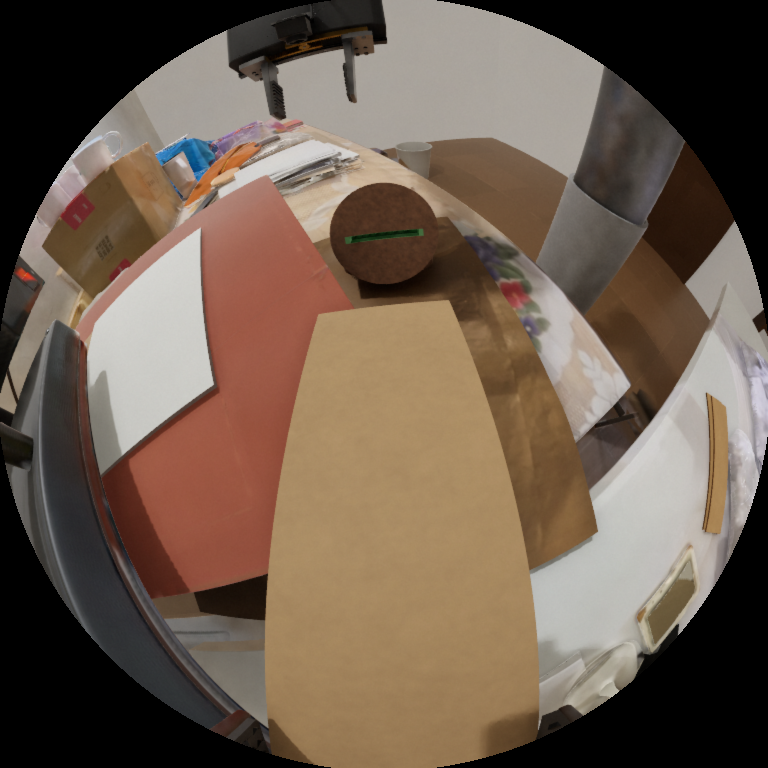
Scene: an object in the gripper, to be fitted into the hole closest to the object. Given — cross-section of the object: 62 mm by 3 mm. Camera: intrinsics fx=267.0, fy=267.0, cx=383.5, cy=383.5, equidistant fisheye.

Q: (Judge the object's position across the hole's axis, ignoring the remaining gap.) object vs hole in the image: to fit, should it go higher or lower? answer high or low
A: high
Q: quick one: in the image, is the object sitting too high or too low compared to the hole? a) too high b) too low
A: b
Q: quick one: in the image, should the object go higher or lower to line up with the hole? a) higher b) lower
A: a
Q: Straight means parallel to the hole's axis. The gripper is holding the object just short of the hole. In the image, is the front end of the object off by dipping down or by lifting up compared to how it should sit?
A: up
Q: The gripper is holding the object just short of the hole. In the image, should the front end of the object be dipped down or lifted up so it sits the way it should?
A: down
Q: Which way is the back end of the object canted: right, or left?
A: It's canted right.
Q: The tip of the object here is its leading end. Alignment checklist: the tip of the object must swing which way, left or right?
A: right
